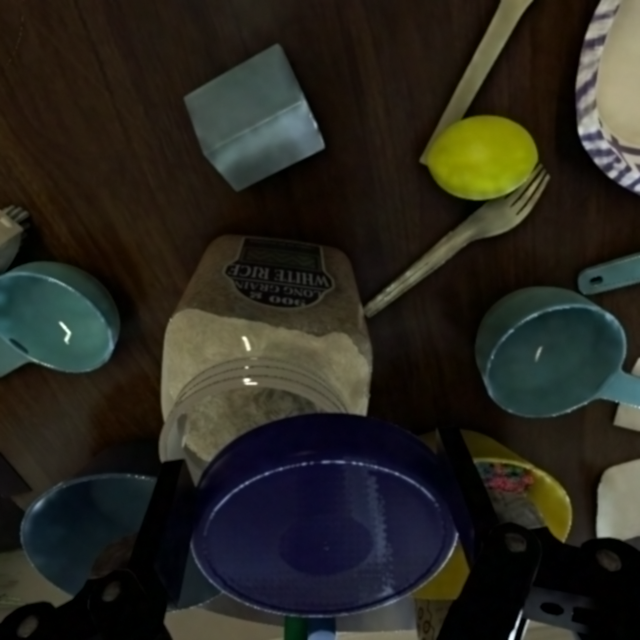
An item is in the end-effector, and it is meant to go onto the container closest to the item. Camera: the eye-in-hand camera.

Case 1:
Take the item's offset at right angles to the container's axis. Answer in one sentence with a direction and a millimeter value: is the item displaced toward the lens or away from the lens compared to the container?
It is displaced 9.9 mm toward the lens.
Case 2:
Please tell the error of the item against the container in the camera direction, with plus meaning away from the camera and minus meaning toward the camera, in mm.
-9.9 mm
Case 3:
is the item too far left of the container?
no
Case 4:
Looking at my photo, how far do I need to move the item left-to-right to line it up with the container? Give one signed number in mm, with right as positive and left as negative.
-26.5 mm
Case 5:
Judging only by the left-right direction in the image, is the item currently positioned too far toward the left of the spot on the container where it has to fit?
No
